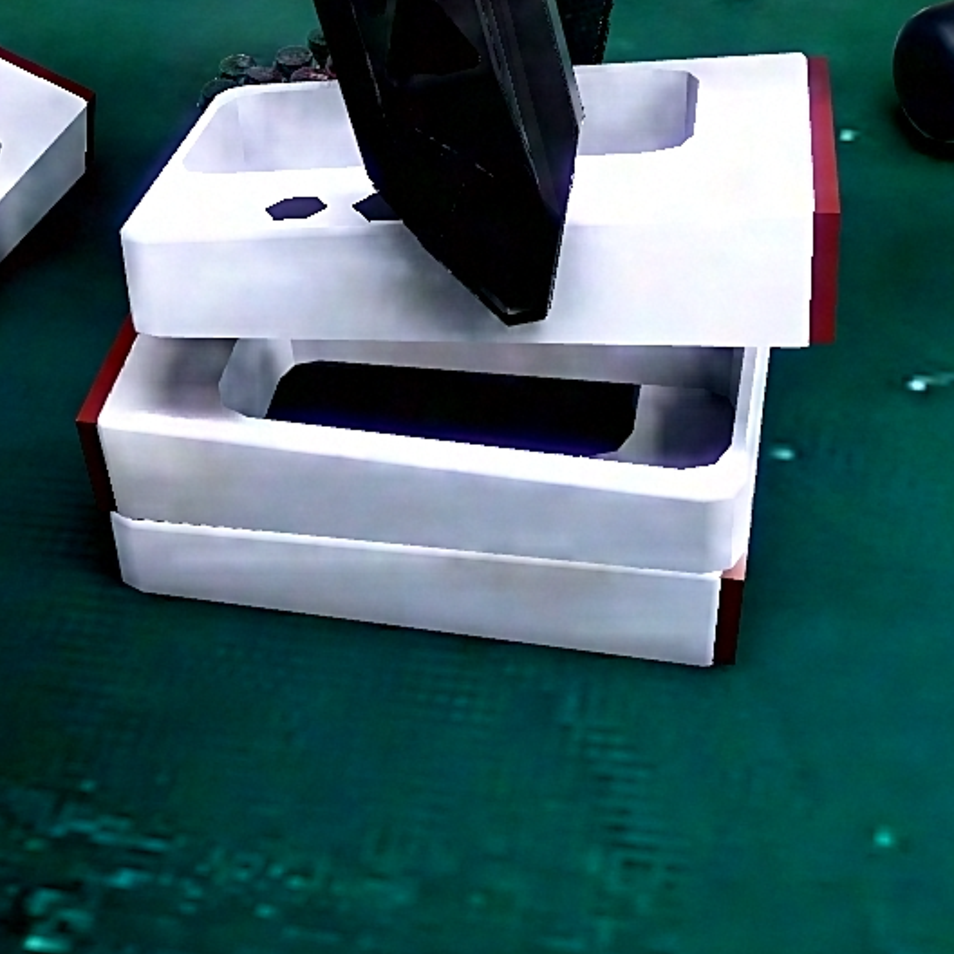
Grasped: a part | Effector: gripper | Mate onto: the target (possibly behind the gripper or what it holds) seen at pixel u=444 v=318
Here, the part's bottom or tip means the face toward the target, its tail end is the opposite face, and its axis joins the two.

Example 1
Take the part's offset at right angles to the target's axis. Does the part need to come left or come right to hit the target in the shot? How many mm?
Left, 7.8 mm

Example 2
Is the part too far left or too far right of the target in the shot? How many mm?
Right, 7.8 mm

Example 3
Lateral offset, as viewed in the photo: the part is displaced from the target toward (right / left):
Right

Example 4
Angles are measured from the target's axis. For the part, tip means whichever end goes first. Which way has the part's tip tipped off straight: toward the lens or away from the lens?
Toward the lens, by 14°.

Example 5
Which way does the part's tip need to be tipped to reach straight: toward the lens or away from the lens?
Away from the lens, by 14°.

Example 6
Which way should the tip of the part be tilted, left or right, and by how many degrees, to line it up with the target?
Left, 2 degrees

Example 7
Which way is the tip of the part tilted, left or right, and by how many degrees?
Right, 2 degrees

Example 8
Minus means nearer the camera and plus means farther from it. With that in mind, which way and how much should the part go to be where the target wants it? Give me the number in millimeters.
-2.0 mm

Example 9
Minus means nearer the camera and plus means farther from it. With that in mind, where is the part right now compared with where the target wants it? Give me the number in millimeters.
+2.0 mm

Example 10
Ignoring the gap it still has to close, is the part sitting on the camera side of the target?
No

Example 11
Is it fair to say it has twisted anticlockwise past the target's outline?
Yes
